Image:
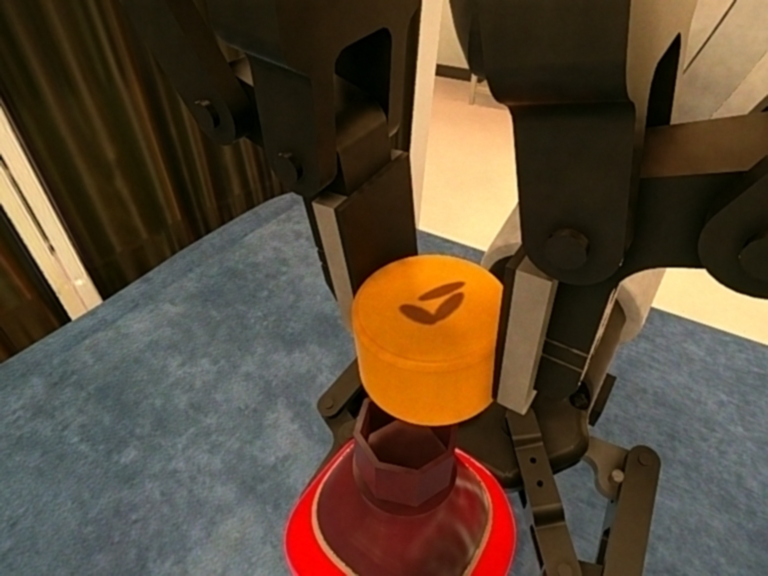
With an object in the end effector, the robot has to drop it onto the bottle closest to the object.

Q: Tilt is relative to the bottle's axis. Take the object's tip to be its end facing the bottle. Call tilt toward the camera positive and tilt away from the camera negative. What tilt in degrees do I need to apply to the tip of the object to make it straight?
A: +3.1°
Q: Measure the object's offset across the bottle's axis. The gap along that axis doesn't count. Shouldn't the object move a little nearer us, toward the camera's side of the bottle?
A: Yes
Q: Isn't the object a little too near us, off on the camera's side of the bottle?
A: No
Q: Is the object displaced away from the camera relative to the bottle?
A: Yes
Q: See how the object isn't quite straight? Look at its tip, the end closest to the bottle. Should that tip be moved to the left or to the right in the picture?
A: Left
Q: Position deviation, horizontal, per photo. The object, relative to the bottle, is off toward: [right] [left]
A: Right
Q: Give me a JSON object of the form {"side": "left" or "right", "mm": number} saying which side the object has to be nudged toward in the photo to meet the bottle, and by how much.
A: {"side": "left", "mm": 4.2}
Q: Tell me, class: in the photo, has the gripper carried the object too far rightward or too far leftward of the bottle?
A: It has carried it too far rightward.
